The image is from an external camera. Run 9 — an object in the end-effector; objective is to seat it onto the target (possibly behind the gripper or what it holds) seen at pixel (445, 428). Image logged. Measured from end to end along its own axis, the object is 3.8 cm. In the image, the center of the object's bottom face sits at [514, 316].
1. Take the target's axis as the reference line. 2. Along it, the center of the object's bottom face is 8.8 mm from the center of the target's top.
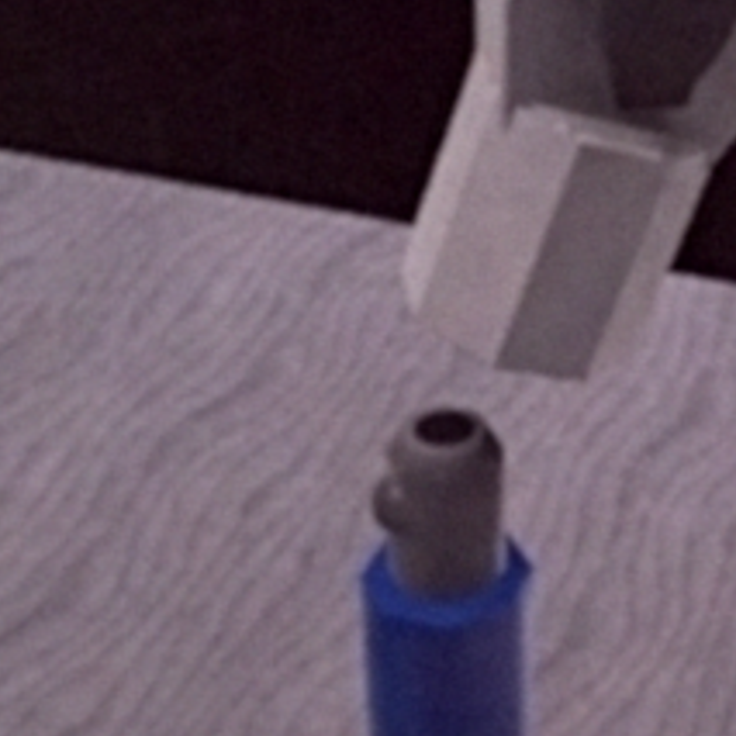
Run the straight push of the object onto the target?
No. Tilt the object's back end 19° to the left and 4° toward the viewer, pivoting on its bottom. Move the object 0.0050 m to the left and 0.0011 m toward the viewer. Then slide it straight on.
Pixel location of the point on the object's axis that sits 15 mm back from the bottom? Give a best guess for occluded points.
[586, 132]
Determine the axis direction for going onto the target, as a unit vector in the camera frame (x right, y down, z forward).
[-0.08, 0.86, 0.51]
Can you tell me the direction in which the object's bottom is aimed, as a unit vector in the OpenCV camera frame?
[-0.38, 0.85, 0.37]
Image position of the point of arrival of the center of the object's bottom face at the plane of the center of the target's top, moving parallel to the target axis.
[514, 417]
